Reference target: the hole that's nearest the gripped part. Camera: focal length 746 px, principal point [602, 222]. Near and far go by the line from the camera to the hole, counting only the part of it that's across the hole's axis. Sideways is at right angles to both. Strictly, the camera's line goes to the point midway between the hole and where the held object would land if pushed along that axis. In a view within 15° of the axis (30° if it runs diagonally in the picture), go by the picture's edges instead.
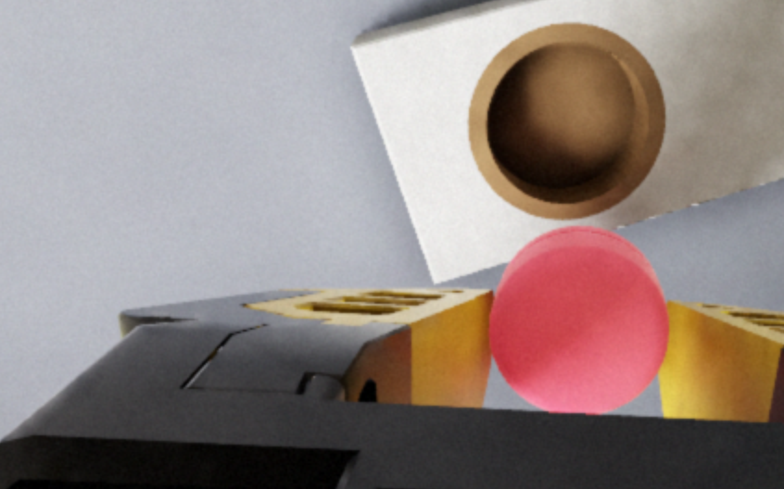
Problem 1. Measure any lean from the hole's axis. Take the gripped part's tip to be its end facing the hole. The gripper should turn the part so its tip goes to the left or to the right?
So the tip goes to the left.

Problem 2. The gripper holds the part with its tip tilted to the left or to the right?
The tip is tilted to the right.

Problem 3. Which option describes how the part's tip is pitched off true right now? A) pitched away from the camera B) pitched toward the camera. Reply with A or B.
A

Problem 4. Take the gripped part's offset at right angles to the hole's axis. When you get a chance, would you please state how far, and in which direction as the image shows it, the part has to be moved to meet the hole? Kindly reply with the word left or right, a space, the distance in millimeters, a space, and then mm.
right 15.5 mm

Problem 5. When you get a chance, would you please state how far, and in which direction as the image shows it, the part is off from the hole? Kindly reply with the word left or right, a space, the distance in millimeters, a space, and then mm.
left 15.5 mm

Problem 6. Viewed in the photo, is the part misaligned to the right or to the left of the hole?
Left

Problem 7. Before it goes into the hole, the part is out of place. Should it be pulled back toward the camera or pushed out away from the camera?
Pulled back

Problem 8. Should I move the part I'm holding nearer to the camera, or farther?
I should move it nearer.

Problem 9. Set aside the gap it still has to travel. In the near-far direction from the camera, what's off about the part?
It's too far from the camera.
